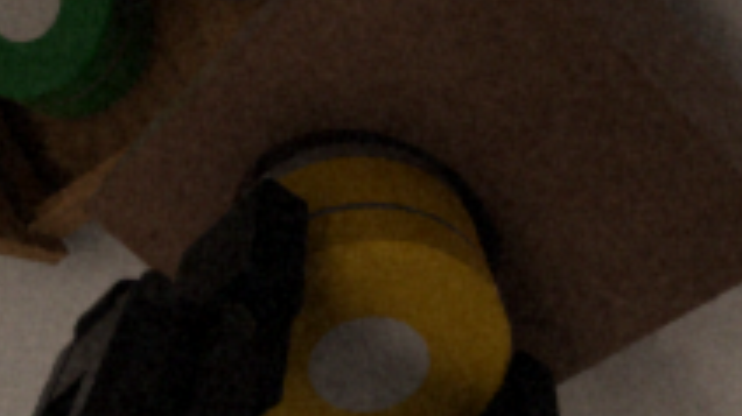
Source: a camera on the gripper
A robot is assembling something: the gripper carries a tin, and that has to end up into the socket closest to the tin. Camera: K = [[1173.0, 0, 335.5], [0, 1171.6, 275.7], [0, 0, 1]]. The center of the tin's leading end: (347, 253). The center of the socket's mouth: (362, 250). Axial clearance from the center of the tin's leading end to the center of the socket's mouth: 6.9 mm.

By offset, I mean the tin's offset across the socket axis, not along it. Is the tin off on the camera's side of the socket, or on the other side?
the camera's side
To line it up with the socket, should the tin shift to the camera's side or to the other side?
the other side
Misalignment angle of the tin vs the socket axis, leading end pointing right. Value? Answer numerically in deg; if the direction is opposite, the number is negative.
-18
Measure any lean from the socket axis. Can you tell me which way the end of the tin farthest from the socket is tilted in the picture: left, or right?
Right
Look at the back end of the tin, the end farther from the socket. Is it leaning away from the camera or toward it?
Toward it
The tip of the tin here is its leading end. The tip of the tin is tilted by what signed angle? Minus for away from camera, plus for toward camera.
-11°
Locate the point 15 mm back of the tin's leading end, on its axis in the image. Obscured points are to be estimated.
(359, 312)
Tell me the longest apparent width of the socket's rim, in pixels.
280
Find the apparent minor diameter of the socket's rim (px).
214
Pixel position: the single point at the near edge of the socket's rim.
(408, 143)
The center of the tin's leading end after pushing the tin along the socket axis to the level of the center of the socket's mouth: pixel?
(359, 226)
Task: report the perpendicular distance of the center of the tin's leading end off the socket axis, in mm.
4.5
